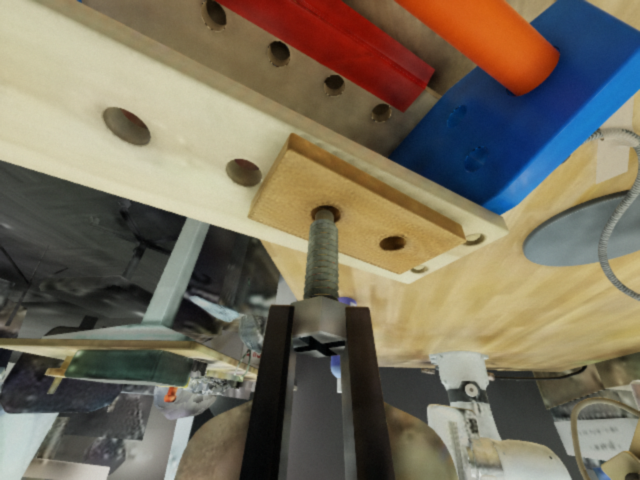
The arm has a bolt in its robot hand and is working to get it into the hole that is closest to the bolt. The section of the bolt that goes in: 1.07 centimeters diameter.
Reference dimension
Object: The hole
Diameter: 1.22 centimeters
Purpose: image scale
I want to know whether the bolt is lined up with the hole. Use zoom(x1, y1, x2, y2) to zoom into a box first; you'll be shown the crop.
zoom(260, 160, 400, 300)
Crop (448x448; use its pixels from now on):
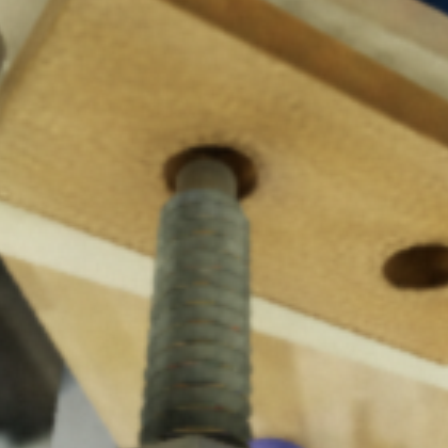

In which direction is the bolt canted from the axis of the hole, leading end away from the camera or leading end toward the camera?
Away

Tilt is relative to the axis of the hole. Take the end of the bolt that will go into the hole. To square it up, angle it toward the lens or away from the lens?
Toward the lens

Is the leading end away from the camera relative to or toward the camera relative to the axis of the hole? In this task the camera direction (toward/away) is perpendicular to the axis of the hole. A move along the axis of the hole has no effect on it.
Toward

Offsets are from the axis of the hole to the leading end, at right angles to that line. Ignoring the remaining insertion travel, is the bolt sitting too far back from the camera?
No.
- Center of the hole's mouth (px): (211, 178)
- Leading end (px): (206, 178)
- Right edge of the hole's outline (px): (259, 181)
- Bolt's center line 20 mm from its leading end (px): (200, 305)
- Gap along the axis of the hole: 2 mm
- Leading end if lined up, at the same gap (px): (210, 188)
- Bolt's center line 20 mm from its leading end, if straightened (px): (198, 317)
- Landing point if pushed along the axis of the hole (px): (206, 169)
